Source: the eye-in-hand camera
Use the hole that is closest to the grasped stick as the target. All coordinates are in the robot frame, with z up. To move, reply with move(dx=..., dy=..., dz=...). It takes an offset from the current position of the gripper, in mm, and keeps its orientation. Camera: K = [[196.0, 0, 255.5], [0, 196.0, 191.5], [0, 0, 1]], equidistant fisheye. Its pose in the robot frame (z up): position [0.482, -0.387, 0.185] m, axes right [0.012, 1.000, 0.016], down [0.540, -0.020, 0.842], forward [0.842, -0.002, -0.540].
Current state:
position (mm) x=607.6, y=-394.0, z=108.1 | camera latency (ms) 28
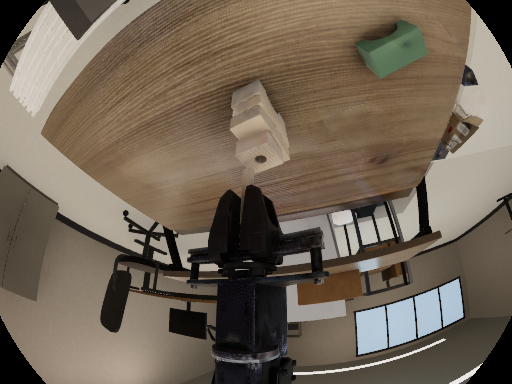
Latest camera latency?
28 ms

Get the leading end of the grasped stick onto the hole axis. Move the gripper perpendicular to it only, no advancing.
move(dx=-6.9, dy=10.4, dz=0.0)

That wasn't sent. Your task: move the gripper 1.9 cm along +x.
move(dx=19.0, dy=0.0, dz=0.0)
